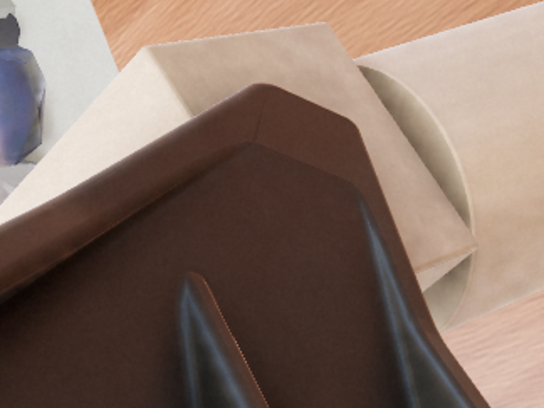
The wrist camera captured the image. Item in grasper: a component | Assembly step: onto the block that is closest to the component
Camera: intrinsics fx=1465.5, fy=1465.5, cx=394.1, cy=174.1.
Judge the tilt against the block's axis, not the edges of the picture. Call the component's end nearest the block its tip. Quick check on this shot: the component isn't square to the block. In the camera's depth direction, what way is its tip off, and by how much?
Away from the camera, 16°
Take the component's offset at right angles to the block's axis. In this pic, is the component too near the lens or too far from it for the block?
Too far
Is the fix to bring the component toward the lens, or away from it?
Toward the lens, 3 mm.
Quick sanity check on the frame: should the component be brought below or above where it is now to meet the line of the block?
Below
